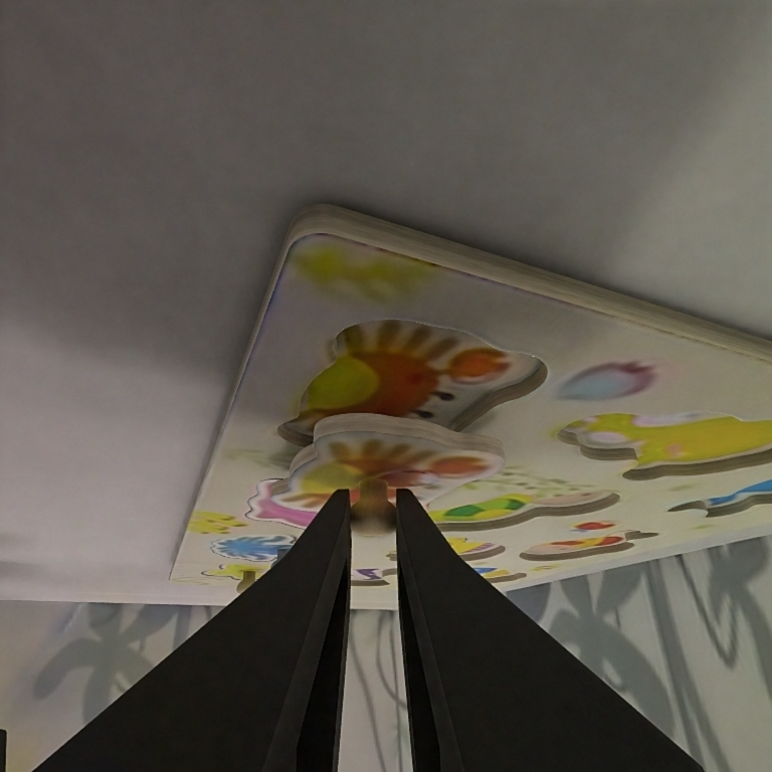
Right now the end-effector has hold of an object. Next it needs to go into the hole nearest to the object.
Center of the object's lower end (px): [379, 470]
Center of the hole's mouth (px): [401, 408]
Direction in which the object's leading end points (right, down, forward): [0.00, -0.87, 0.49]
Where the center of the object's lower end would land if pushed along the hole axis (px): [378, 440]
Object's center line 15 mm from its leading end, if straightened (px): [379, 533]
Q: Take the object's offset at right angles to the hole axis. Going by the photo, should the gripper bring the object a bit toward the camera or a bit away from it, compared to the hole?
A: A bit toward the camera, 17.8 mm.
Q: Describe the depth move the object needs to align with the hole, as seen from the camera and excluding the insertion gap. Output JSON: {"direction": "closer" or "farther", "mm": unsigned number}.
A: {"direction": "closer", "mm": 17.8}
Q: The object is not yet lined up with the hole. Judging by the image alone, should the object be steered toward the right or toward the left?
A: Toward the right
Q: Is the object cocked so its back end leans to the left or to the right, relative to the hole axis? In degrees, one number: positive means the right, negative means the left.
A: -1
